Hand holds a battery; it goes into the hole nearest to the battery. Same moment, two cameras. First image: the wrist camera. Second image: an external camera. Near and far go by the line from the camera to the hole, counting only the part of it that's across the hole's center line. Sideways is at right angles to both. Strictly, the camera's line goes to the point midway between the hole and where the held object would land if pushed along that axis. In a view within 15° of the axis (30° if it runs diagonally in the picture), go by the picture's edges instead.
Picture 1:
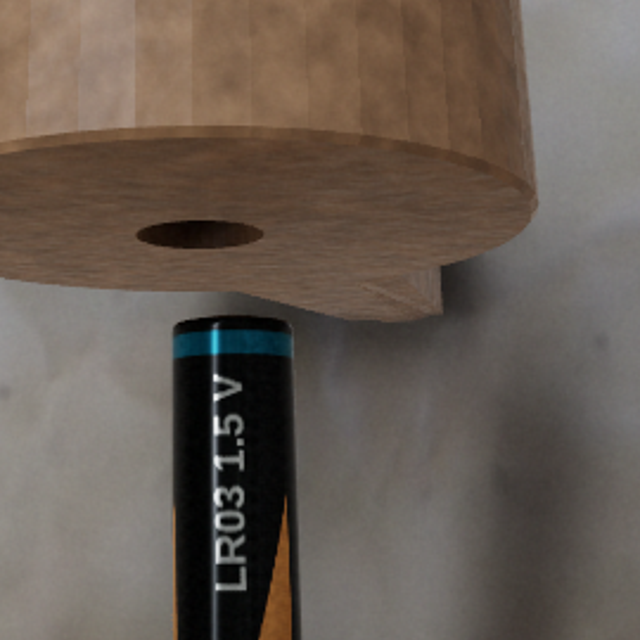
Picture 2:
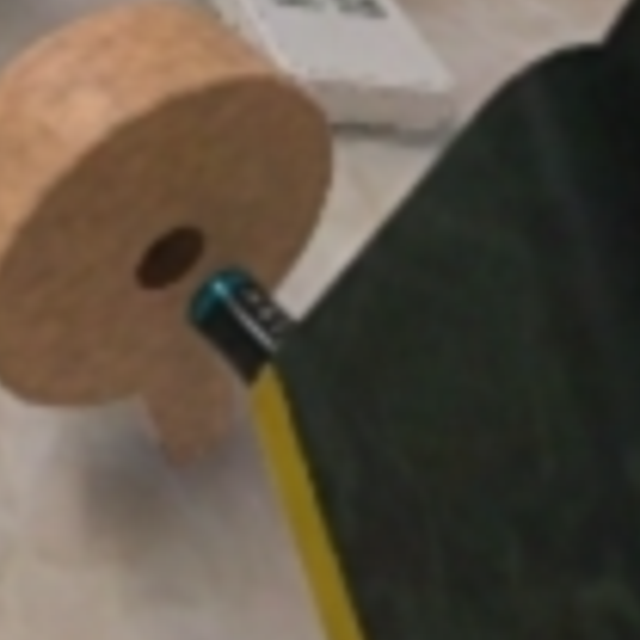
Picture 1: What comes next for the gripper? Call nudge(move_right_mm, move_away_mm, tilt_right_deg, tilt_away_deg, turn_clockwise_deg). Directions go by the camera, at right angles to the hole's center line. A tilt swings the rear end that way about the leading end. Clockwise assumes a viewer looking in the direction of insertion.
nudge(-2.6, -1.0, 0, 0, 0)
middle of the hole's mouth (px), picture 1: (199, 235)
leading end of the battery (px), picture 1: (232, 318)
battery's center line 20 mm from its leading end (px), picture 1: (236, 571)
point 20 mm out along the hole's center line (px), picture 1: (201, 480)
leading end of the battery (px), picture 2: (215, 293)
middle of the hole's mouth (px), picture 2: (171, 258)
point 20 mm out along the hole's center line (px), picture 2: (264, 361)
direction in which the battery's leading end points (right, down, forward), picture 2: [-0.59, -0.59, 0.55]
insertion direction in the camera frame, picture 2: [-0.59, -0.59, 0.55]
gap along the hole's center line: 7.0 mm
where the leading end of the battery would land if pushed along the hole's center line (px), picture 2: (185, 259)
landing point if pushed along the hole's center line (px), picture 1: (230, 237)

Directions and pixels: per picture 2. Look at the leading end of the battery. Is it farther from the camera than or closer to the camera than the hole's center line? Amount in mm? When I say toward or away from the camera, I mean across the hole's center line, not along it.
farther, 2.5 mm

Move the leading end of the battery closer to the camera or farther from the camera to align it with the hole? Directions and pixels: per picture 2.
closer

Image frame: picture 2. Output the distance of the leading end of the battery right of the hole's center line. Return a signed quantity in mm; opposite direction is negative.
1.2

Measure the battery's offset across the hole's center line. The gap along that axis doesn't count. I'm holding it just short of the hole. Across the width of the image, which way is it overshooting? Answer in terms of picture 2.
To the right.
